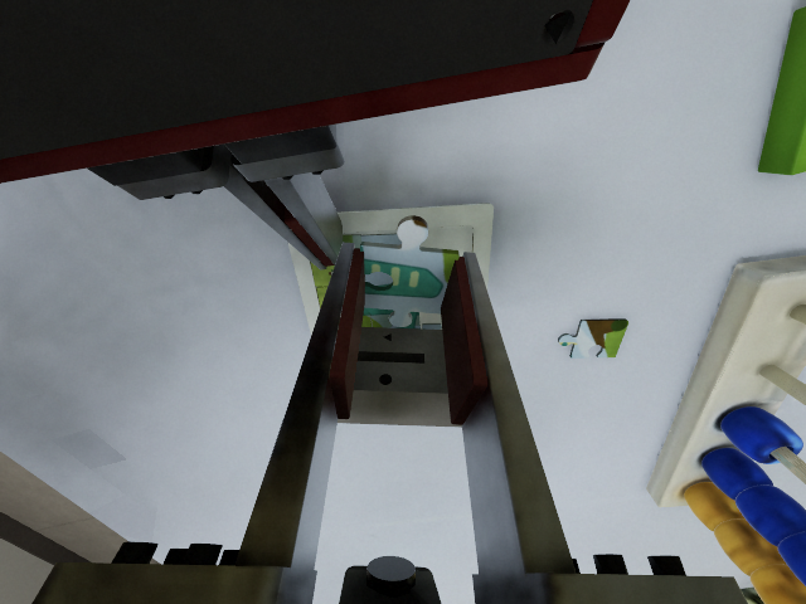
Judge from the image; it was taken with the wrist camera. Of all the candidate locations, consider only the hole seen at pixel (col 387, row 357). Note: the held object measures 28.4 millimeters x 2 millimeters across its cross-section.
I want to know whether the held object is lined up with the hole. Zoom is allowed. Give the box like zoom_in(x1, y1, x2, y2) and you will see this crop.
zoom_in(260, 150, 500, 390)
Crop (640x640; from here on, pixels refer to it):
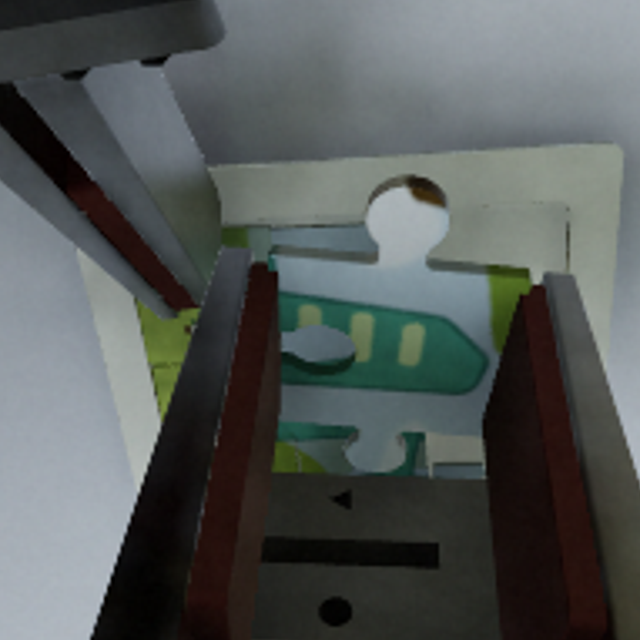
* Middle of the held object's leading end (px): (373, 467)
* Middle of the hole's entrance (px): (339, 552)
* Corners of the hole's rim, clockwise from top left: (242, 535), (438, 542), (439, 568), (238, 561)
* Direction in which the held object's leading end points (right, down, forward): [-0.09, 0.63, 0.77]
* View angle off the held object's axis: 35°
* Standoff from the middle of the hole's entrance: 18 mm
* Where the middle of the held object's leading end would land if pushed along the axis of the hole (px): (370, 543)

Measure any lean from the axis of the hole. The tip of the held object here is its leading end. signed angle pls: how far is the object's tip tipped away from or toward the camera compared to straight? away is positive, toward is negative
+7°

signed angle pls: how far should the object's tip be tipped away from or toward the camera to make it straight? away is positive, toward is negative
-7°

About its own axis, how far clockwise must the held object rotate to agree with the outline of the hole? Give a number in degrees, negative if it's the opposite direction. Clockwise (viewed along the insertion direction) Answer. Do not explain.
-1

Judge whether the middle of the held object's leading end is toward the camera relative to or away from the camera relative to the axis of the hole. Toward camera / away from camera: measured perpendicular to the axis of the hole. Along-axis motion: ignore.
Away

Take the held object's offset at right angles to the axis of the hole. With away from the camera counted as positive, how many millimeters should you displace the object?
-2 mm

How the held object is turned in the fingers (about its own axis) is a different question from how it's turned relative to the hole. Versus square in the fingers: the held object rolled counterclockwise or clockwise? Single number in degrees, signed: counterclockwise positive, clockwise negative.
-1

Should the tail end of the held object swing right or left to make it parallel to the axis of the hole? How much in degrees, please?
Left, 3°

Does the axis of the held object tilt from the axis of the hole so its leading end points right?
No
